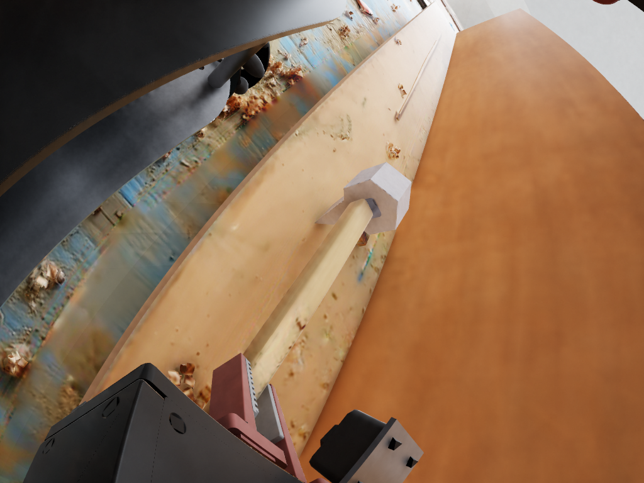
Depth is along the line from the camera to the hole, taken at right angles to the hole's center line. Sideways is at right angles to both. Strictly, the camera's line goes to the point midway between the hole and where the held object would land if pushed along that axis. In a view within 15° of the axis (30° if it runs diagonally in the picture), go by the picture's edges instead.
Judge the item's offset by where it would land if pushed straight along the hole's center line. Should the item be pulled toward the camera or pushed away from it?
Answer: pushed
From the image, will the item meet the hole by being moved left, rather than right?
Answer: No
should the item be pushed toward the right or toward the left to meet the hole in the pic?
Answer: toward the right
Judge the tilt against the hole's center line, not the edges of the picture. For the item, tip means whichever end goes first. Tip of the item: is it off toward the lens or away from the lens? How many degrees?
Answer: Away from the lens, 5°
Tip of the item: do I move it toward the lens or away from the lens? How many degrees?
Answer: Toward the lens, 5°
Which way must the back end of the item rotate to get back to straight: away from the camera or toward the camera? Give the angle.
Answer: Away from the camera, 5°
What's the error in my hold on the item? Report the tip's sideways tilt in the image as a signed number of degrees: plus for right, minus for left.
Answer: -4°
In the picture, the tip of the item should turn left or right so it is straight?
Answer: right
